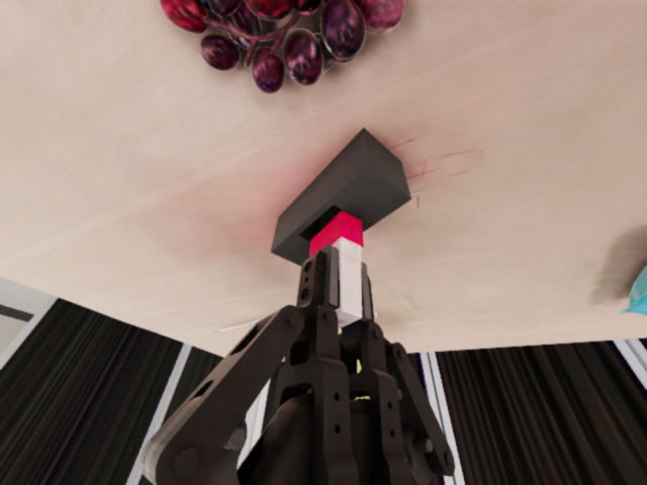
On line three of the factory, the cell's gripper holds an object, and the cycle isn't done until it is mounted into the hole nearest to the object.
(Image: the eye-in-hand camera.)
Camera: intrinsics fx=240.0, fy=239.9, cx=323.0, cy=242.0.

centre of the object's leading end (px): [335, 230]
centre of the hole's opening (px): [325, 227]
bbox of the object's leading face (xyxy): [310, 209, 362, 248]
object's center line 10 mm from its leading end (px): [334, 242]
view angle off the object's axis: 49°
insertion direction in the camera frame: [0.04, -0.78, 0.63]
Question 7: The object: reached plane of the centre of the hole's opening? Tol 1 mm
no
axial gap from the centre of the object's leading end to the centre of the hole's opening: 3.1 mm
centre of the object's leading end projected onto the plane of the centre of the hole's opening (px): [335, 227]
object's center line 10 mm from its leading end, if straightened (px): [334, 242]
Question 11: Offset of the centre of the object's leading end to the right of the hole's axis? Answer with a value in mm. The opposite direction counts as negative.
6.7
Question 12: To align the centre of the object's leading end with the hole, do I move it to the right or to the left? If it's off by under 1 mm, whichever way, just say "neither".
left
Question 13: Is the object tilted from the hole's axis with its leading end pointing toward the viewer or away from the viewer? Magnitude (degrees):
toward, 1°
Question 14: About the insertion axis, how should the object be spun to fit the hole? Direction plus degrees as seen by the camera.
CW 6°
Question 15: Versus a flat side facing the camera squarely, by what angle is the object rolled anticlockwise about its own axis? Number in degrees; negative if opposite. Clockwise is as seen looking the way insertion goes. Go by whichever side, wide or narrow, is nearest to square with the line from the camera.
-35
